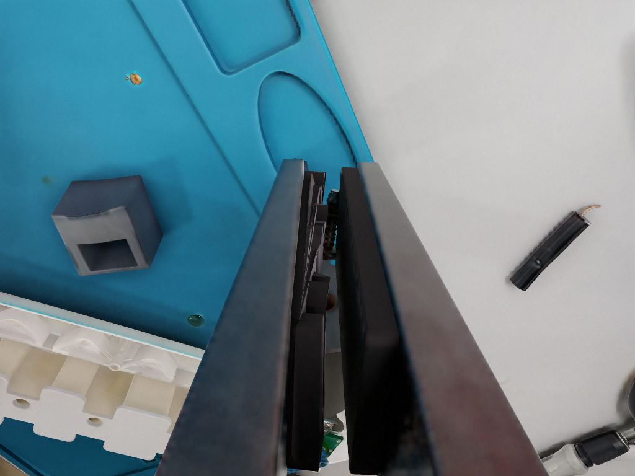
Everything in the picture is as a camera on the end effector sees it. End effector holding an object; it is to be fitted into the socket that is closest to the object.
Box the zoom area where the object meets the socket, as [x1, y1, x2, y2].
[220, 140, 390, 310]
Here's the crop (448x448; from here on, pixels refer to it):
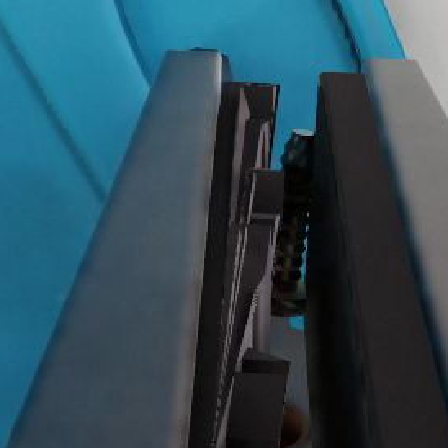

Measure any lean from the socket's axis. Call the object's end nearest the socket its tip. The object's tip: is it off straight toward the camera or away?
Toward, by 11°.

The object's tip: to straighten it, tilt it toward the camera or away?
Away, by 11°.

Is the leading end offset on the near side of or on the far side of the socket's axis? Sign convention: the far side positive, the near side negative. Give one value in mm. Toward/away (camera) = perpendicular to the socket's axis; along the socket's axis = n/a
3
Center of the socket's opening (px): [260, 422]
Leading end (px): [277, 309]
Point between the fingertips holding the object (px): [284, 194]
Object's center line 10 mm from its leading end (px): [299, 182]
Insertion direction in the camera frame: [-0.15, 0.82, 0.55]
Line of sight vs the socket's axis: 49 degrees
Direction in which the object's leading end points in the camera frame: [-0.14, 0.91, 0.39]
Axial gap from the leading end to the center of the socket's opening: 9 mm
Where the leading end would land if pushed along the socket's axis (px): [259, 400]
